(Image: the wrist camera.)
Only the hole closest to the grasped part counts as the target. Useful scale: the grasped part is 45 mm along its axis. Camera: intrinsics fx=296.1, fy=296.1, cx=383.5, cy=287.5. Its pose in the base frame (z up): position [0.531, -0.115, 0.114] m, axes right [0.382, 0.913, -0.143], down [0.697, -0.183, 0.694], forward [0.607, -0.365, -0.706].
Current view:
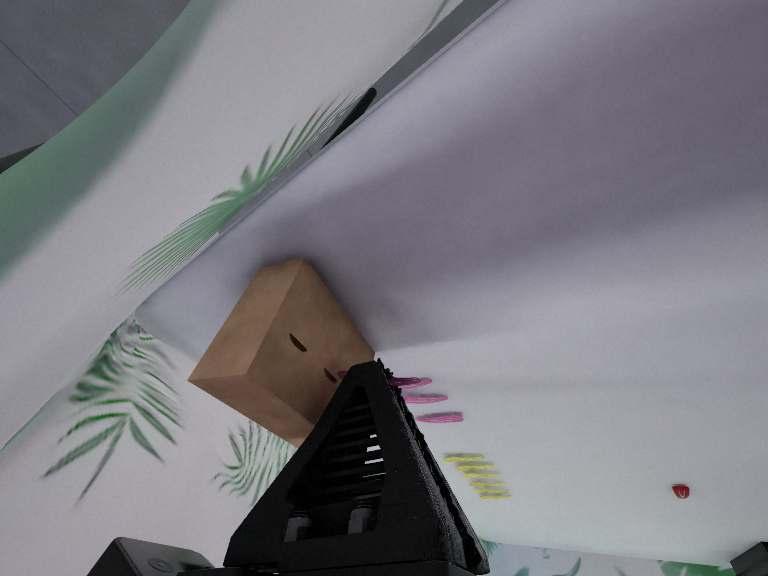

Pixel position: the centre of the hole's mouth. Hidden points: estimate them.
(330, 376)
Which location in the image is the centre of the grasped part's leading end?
(338, 376)
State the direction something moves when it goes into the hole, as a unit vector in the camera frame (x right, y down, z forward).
[-0.91, 0.18, 0.36]
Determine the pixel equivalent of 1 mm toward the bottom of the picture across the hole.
2.0
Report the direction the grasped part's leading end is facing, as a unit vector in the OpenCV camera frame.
[-0.88, 0.08, 0.47]
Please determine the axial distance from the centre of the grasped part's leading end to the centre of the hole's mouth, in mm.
4 mm
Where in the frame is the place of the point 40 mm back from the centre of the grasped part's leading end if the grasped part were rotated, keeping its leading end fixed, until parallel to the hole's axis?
(411, 370)
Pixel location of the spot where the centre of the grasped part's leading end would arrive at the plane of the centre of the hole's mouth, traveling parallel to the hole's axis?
(332, 377)
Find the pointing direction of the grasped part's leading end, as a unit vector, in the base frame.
[0.00, -0.99, -0.15]
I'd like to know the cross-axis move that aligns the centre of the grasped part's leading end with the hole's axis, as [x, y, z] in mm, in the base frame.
[-1.8, 0.0, 0.7]
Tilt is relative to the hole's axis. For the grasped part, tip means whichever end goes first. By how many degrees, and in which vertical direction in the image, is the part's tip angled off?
7° up
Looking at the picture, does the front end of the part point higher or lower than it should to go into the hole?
higher
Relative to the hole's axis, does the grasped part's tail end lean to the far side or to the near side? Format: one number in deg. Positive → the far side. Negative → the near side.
-5
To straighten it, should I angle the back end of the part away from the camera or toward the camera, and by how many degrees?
Away from the camera, 5 degrees
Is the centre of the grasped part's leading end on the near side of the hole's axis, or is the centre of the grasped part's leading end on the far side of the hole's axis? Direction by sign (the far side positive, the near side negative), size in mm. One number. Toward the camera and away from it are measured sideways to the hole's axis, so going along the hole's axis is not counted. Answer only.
2
